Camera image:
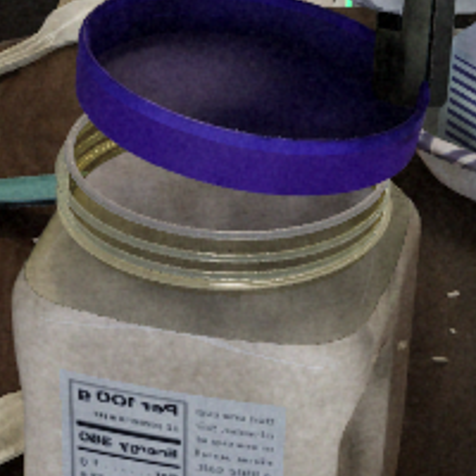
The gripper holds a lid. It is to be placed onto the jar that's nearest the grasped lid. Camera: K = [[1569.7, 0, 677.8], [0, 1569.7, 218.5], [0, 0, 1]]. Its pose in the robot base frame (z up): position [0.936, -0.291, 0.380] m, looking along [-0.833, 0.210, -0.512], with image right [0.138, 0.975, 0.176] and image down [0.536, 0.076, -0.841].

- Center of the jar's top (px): x=233, y=147
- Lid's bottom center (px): x=251, y=111
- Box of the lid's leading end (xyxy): [75, 35, 415, 198]
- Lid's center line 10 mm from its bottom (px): x=257, y=80
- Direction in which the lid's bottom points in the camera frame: [-0.28, 0.84, 0.46]
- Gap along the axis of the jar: 7.4 mm
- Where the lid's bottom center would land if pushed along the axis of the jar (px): x=250, y=134

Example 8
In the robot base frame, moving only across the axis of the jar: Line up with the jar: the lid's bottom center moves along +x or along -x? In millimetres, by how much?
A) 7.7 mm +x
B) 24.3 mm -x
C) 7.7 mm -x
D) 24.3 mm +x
A

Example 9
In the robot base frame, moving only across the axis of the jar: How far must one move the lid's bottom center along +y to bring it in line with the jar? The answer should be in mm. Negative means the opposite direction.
-3.9

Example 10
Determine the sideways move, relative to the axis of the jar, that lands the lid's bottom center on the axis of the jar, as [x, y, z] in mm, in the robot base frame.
[7.7, -3.9, 0.0]

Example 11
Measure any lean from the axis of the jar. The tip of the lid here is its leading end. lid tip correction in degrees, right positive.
6.8

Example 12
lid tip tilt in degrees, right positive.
-6.8

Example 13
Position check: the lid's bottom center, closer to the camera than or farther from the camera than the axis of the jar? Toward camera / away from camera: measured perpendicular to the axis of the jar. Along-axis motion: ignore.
Farther

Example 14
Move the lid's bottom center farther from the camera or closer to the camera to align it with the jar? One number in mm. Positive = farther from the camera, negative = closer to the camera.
-7.4

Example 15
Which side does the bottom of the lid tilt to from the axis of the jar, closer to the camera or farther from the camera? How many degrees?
1.2 deg closer

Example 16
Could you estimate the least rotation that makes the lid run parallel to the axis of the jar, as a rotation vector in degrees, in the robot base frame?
[7, 2, 0]
